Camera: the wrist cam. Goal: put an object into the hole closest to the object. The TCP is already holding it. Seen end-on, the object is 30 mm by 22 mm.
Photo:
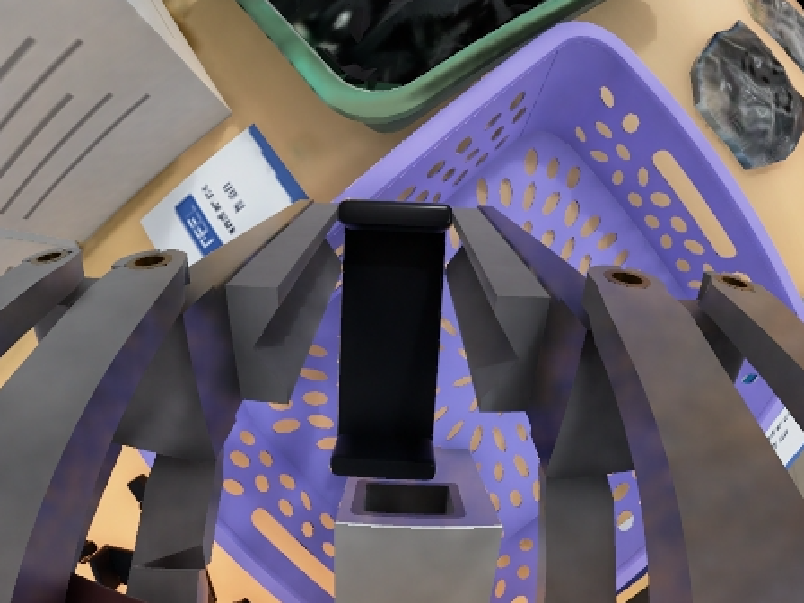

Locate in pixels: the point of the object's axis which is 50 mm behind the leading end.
(391, 299)
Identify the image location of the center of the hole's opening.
(407, 498)
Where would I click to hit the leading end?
(383, 463)
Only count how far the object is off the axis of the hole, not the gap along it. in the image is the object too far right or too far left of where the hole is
too far left
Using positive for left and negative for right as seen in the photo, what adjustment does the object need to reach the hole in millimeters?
-8.4 mm
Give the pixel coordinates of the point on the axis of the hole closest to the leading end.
(411, 447)
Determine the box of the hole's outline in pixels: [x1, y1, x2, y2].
[360, 482, 455, 514]
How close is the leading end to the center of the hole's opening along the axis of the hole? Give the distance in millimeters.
19.6 mm
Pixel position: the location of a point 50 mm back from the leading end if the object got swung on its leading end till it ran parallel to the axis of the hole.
(390, 298)
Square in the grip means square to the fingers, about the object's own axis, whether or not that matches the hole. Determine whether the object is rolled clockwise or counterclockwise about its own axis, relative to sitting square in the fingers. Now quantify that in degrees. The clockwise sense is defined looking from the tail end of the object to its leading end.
Counterclockwise, 1 degree
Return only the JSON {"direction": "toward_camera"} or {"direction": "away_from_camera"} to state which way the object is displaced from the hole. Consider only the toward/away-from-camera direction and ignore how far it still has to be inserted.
{"direction": "toward_camera"}
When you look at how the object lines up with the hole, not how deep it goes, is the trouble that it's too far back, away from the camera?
No
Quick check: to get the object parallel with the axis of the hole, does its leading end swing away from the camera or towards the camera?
Towards
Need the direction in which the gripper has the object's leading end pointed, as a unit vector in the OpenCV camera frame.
[-0.05, 1.00, 0.03]
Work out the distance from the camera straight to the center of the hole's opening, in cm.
15.4 cm
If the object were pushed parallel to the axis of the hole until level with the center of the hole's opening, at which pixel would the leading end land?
(381, 518)
